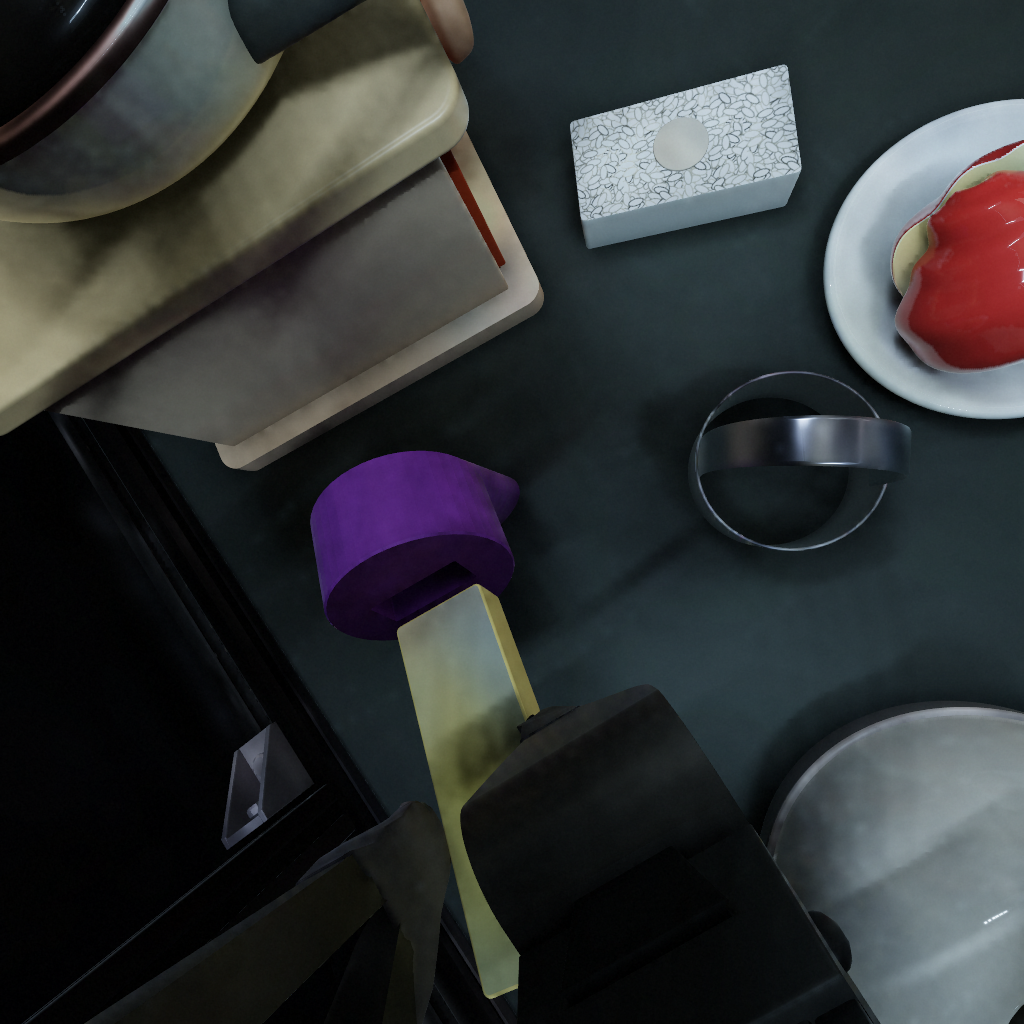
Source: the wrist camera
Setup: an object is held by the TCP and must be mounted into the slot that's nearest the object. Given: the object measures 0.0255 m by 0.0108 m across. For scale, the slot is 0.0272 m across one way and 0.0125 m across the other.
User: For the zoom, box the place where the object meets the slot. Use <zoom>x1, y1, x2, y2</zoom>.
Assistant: <zoom>260, 470, 590, 800</zoom>
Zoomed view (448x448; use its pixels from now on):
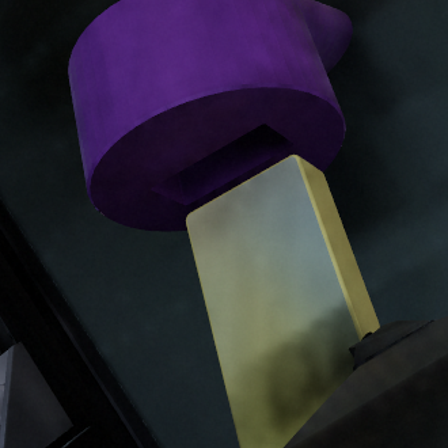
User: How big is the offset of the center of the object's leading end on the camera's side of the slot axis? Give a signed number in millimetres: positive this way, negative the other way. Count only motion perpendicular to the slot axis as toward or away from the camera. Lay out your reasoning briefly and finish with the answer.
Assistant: Leading end at [253, 191], slot at [223, 166]
Gap along the axis ≈ 9.1 mm
Pushed straight in, it lands at [241, 151]
Its miss has a component of 8.7 px towards the camera
Scale that way ≈ 2.51 px/mm
Offset = 8.7 / 2.51 = 3.5 mm
Answer: 3.5
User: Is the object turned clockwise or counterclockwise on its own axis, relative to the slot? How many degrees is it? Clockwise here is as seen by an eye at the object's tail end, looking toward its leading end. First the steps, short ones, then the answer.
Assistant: Across its leading end, its midline runs from [199, 222] to [310, 159]
Matched to the slot, that would run from [199, 222] to [310, 159]
So it's rolled about 0°
Answer: 0°
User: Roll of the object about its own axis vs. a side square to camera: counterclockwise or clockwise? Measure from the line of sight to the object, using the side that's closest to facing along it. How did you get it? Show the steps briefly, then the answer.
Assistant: Across its leading end, its midline runs from [199, 222] to [310, 159]
Square to the camera, that would run from [188, 213] to [317, 170]
So it's rolled about 24° counterclockwise
Answer: counterclockwise
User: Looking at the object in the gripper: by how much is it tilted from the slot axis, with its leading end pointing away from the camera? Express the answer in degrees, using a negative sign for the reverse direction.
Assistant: 0
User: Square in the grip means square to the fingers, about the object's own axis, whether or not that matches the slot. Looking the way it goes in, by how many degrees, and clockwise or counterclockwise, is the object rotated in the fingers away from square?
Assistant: It's rotated 5° counterclockwise away from square.
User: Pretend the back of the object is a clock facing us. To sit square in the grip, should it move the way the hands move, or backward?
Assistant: It should move the way the hands move, 5°.
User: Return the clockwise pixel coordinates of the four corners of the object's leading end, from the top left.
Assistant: [182, 215], [296, 150], [322, 168], [214, 229]
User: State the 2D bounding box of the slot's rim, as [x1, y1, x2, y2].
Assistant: [149, 123, 294, 205]
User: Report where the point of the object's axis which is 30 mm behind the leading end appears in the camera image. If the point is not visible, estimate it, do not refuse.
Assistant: [300, 344]
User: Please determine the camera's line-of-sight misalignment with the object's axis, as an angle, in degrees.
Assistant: 63°
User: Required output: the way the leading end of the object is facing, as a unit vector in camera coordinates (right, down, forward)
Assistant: [-0.33, -0.76, 0.56]
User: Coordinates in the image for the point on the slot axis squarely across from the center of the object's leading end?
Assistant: [234, 206]
